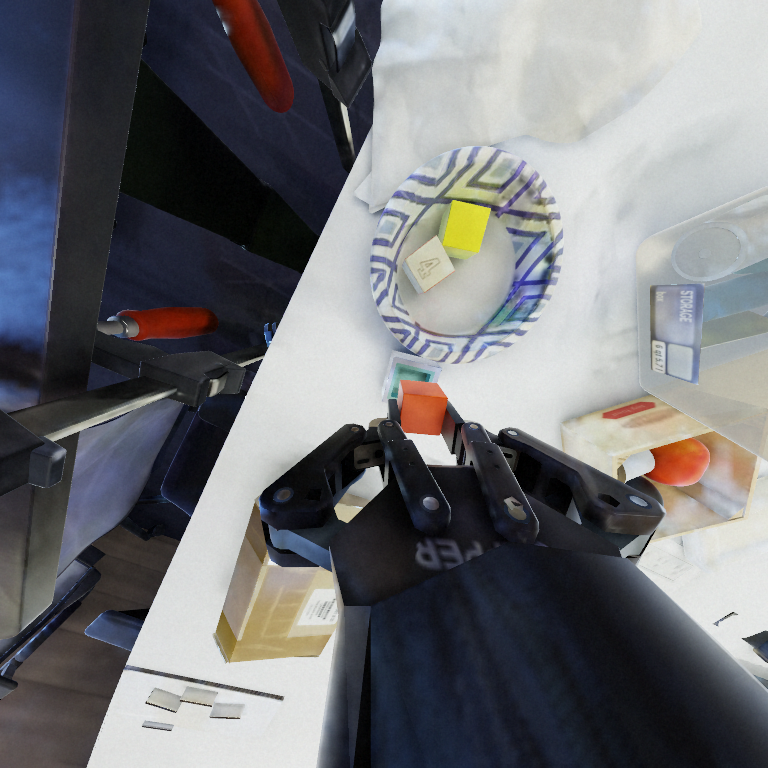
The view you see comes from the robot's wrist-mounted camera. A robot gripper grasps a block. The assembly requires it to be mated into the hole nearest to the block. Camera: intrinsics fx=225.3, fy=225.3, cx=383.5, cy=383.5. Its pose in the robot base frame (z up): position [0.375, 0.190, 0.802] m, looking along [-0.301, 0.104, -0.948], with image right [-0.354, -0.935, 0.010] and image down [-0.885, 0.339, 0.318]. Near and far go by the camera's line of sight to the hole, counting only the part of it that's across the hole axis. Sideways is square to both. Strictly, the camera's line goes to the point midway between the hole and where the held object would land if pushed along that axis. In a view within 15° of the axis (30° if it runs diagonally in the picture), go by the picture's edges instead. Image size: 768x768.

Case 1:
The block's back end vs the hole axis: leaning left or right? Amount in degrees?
0°

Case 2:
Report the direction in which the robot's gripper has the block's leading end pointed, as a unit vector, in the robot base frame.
[0.00, 0.00, -1.00]

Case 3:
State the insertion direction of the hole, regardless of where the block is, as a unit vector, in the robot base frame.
[0.00, 0.00, -1.00]

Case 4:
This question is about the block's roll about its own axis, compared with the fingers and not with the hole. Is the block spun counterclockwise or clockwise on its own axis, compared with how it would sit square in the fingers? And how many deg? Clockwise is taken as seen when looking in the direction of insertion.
4° clockwise

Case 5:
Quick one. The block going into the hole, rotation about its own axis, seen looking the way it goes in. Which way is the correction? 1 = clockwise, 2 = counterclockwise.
1

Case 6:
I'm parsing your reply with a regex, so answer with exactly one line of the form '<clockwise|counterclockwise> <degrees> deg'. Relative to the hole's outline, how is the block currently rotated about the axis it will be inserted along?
counterclockwise 8 deg

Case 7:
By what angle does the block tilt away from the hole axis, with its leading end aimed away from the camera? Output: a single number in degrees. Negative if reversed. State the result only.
0
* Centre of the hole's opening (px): (410, 385)
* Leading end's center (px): (416, 398)
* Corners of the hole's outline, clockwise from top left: (399, 366), (431, 374), (421, 403), (390, 396)
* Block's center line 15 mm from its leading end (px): (419, 406)
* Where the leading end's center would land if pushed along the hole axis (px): (411, 385)
